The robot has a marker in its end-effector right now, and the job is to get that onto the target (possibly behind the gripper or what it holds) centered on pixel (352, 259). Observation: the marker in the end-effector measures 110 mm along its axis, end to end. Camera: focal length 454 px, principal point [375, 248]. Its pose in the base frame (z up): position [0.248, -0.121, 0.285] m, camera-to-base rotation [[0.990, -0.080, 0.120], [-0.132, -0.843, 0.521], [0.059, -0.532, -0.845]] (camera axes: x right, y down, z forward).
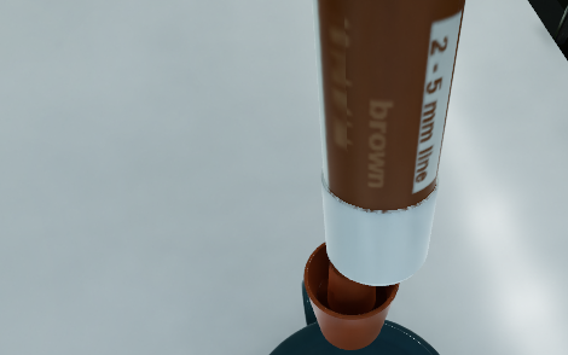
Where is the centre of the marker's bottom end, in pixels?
[376, 249]
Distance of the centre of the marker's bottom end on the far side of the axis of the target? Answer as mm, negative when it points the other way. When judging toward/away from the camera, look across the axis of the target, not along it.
-0.2
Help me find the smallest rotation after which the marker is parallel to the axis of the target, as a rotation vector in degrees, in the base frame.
[11, 0, 0]
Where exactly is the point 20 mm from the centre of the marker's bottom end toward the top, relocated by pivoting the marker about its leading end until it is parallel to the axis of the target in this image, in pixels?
[385, 172]
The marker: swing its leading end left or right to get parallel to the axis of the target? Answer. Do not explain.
Left
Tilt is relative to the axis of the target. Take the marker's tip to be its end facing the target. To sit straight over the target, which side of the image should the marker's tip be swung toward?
Left
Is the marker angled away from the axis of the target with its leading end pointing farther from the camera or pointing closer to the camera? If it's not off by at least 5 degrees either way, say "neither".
Closer
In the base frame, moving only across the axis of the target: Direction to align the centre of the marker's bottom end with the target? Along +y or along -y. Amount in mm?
1.0 mm +y
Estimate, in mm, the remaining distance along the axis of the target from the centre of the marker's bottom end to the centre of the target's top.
4.7 mm
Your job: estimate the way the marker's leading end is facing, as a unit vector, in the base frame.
[0.00, -0.19, -0.98]
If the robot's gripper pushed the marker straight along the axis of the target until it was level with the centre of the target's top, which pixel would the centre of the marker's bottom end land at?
[375, 262]
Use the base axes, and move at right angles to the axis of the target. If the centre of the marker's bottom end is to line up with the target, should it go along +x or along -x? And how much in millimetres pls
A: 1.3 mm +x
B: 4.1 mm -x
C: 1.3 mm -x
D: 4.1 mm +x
B
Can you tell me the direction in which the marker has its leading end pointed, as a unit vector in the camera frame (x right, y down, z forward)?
[-0.03, 0.68, 0.73]
